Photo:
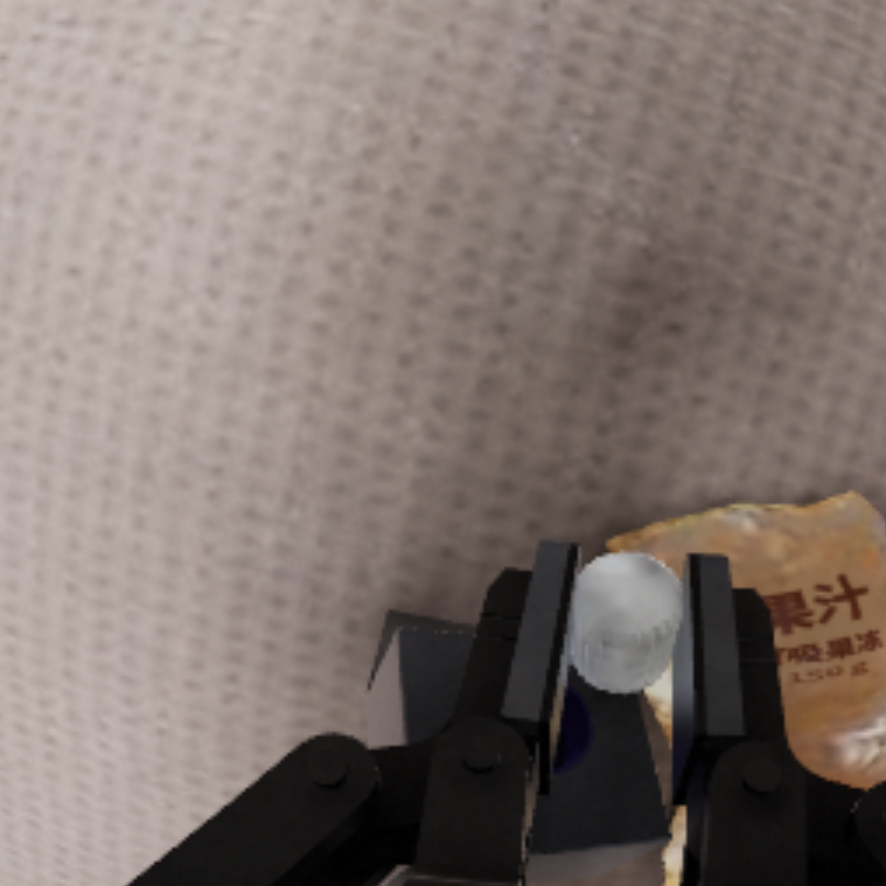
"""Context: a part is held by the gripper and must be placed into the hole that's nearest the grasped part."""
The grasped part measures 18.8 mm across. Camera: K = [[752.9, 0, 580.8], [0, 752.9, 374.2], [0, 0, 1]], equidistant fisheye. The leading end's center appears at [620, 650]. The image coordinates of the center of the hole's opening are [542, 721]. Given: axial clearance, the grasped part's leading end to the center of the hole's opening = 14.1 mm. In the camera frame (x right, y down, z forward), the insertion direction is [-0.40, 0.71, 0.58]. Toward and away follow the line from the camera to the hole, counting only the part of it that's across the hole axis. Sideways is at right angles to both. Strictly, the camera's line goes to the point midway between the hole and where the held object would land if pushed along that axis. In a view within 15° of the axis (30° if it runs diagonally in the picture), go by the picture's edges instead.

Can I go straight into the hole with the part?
No. Swing the part's back end 16 deg right and 15 deg away from the camera, pivoting on its leading end. Move the part 1.2 mm left and 14.5 mm towards the camera. Then slide it straight in.
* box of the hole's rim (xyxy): [492, 675, 589, 769]
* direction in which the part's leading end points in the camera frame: [-0.03, 0.76, 0.65]
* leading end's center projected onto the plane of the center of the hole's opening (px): [590, 681]
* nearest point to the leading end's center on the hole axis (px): [571, 691]
